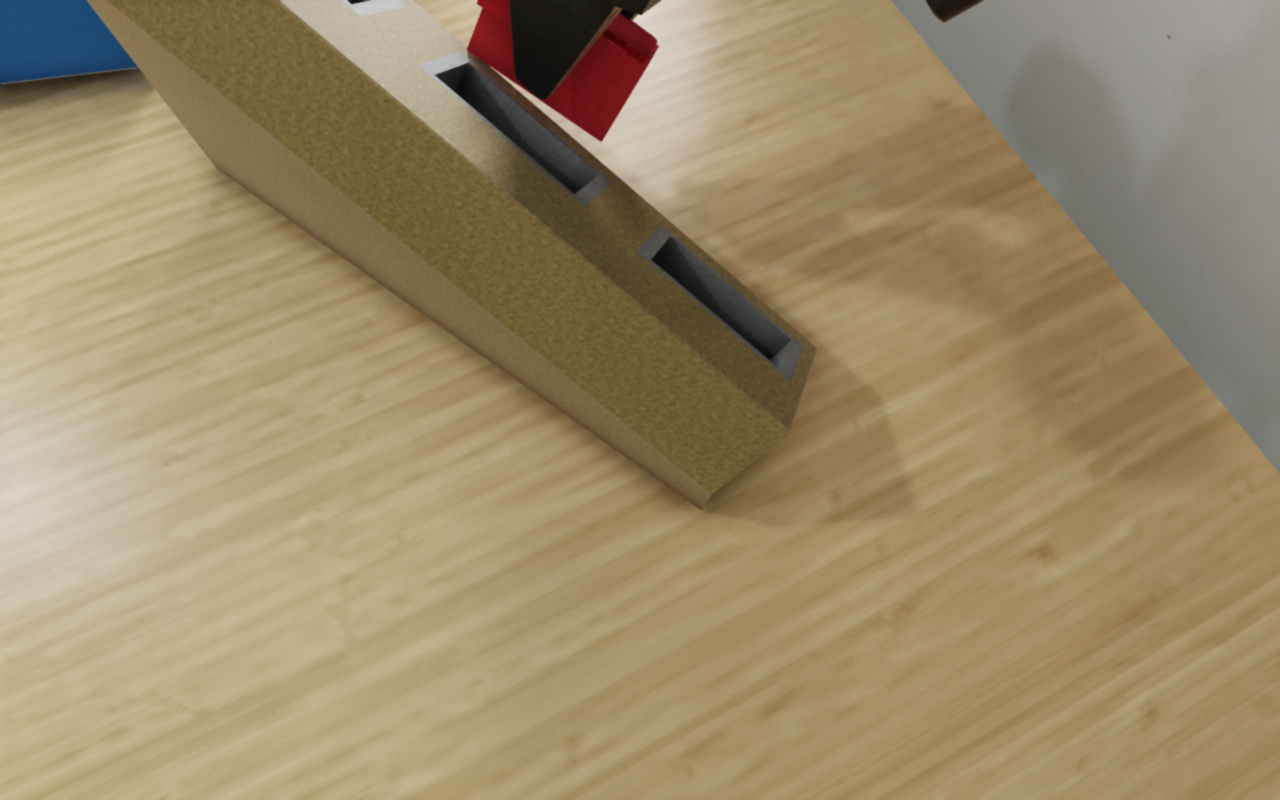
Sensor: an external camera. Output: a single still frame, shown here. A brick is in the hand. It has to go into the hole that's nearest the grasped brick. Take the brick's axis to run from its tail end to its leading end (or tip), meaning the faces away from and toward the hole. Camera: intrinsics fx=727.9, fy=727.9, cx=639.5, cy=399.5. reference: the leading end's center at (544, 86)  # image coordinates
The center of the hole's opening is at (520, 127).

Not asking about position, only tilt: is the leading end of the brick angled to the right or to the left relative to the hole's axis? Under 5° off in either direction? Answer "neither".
neither

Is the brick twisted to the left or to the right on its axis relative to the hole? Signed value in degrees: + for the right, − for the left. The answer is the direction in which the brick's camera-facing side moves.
11.1

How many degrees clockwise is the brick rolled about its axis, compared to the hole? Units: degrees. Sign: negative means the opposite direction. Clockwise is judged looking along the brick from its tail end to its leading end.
-11.1

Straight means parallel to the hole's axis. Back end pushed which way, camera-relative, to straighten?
Away from the camera.

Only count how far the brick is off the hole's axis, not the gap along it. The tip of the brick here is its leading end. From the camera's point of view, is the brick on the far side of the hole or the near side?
The far side

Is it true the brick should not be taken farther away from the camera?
Yes

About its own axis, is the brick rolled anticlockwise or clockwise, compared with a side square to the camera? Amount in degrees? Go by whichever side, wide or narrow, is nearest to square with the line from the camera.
5.9° clockwise

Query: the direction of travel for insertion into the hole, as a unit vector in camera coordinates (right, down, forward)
[-0.54, 0.55, 0.64]

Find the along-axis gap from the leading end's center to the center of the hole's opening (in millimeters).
2

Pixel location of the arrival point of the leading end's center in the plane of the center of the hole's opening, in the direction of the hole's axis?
(541, 90)
